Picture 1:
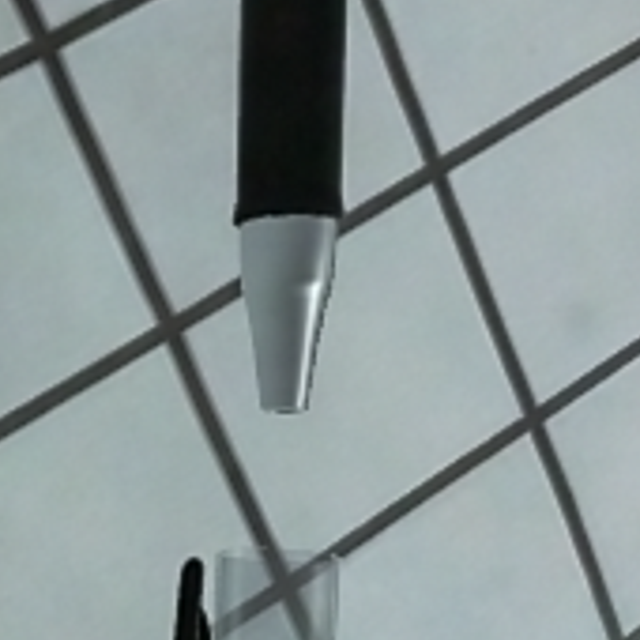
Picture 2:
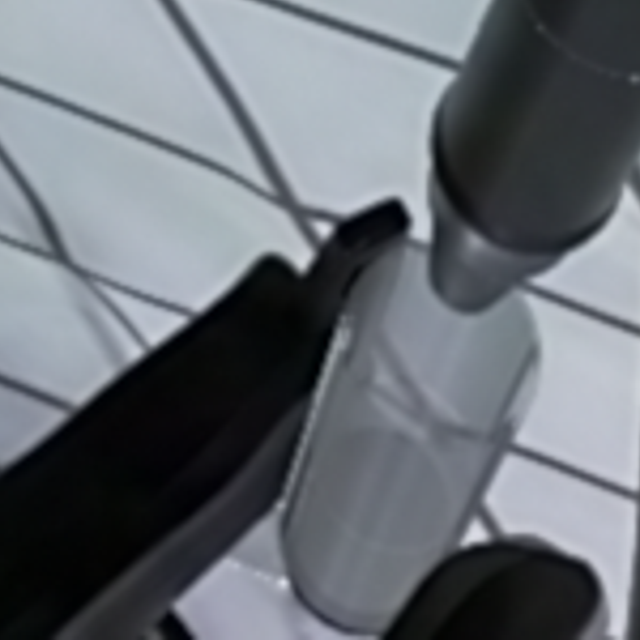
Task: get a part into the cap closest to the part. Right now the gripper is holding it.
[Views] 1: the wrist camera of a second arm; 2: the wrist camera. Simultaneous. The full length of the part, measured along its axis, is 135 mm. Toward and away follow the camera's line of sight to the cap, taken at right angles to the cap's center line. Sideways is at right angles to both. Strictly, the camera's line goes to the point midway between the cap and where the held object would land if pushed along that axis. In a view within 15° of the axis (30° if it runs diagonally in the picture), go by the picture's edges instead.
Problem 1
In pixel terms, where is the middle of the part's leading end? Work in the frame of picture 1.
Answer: [283, 413]
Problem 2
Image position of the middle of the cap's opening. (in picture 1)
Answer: [277, 555]
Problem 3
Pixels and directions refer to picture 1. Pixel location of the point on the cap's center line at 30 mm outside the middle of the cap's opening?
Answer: [294, 181]
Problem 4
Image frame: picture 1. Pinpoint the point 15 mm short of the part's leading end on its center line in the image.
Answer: [287, 227]
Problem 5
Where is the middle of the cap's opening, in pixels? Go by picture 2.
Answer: [442, 344]
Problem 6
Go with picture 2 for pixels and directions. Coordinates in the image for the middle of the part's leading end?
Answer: [464, 277]
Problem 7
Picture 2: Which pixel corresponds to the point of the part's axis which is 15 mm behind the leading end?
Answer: [523, 160]
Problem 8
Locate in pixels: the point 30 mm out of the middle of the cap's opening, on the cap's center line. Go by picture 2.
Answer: [519, 151]
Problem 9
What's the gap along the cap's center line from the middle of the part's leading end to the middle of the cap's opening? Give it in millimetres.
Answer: 12 mm
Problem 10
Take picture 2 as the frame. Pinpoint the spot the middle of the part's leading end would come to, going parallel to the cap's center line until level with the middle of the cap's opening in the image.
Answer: [436, 346]
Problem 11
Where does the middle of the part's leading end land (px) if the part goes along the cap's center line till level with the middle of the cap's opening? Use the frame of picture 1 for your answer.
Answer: [277, 555]
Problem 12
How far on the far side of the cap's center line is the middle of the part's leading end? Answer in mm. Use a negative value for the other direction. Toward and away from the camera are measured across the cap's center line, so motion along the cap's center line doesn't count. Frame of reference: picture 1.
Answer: 0
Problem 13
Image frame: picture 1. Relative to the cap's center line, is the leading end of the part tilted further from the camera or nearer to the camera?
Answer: Nearer
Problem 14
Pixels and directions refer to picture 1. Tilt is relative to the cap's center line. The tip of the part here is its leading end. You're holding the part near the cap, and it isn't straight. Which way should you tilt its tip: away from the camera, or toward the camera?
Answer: away
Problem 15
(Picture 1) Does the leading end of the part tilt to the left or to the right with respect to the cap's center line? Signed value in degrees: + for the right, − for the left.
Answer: 1
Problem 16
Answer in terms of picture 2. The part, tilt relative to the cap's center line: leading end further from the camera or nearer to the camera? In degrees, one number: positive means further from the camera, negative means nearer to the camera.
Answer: -4
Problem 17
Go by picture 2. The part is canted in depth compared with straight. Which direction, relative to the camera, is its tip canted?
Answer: Toward the camera
